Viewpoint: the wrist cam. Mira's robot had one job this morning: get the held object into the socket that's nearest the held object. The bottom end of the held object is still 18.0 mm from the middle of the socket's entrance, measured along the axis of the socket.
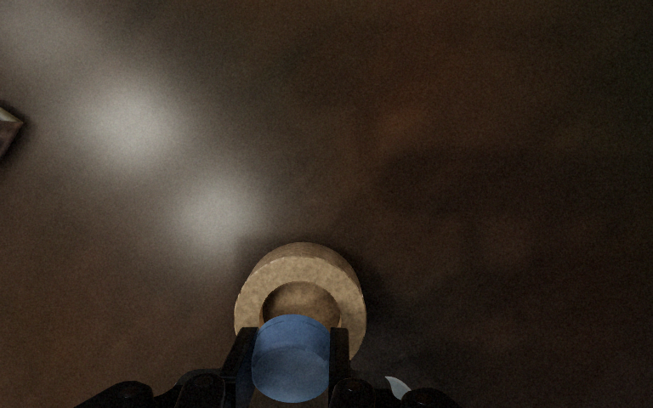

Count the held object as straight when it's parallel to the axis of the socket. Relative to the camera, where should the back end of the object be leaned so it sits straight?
Toward the camera

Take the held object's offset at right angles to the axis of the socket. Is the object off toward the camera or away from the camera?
away from the camera

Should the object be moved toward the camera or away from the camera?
toward the camera

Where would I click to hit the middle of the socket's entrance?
(300, 320)

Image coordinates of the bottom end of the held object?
(294, 343)

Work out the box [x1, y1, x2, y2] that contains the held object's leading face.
[255, 313, 332, 372]

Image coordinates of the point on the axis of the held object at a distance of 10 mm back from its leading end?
(291, 363)

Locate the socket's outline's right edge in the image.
(340, 326)

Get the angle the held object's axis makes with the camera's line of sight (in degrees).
44.4

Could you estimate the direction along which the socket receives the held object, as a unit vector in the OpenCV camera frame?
[0.00, -0.14, 0.99]

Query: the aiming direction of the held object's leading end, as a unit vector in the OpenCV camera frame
[0.02, -0.42, 0.91]

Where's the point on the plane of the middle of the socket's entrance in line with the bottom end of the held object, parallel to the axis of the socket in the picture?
(297, 324)

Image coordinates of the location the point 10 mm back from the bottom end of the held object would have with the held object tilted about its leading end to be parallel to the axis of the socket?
(292, 356)
